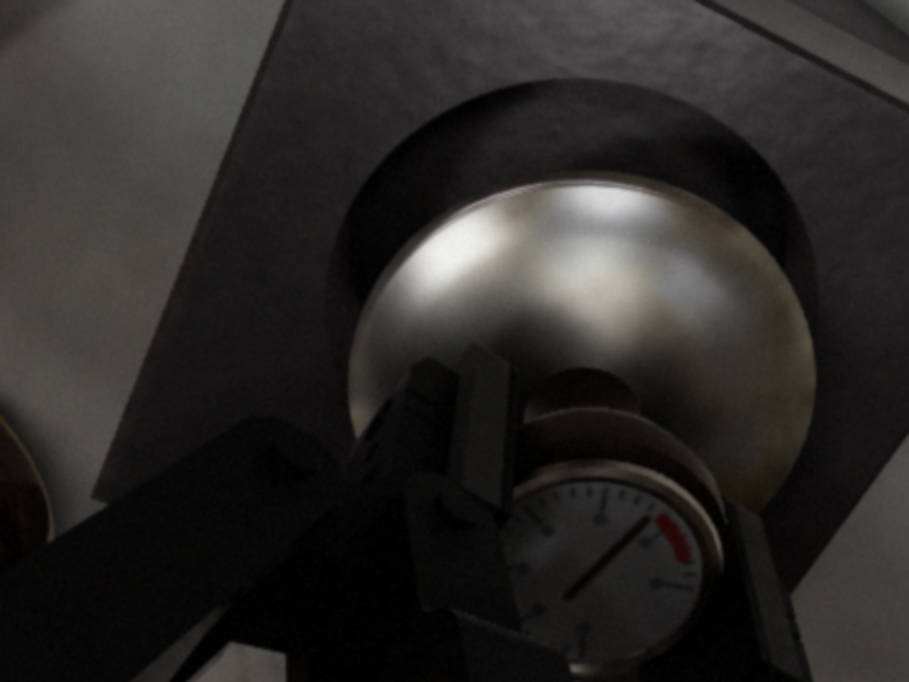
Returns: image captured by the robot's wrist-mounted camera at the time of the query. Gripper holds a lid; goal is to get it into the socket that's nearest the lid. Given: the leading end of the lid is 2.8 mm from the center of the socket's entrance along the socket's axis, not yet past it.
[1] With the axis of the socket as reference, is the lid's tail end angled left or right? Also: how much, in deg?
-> 0°

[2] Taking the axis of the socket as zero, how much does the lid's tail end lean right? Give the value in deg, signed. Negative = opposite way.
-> 0

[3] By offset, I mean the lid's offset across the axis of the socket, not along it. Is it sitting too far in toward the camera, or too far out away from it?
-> Too far out away from it

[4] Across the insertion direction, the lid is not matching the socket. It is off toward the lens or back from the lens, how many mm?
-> Back from the lens, 11 mm.

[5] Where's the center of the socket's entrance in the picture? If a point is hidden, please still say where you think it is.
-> (571, 323)

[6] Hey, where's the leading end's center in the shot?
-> (581, 391)

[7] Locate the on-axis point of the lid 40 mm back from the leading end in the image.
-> (588, 540)

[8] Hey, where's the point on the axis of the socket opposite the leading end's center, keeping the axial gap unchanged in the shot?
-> (572, 331)

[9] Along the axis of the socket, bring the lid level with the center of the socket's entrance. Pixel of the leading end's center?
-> (580, 383)
